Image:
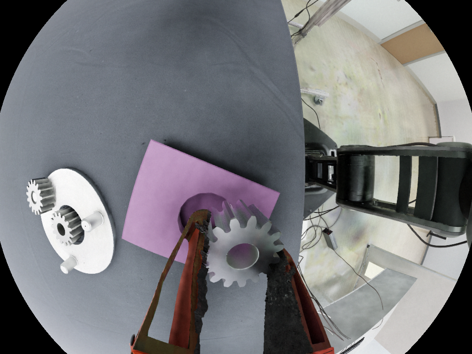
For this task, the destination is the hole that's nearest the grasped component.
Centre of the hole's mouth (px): [206, 221]
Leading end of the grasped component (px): [232, 232]
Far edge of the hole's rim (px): [214, 246]
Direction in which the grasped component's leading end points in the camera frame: [-0.20, -0.16, 0.97]
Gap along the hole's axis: 35.9 mm
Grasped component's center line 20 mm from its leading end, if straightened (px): [240, 248]
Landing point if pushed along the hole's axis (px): [224, 214]

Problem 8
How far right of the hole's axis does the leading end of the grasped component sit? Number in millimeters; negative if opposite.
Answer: 14.8

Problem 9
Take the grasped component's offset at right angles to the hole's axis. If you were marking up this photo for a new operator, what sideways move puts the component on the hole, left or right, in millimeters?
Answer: Left, 14.8 mm

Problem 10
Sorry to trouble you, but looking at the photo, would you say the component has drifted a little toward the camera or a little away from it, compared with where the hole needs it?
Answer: toward

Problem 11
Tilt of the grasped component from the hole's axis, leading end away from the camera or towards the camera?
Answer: Towards

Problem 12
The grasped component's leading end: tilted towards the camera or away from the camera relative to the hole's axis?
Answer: Towards
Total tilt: 5 degrees
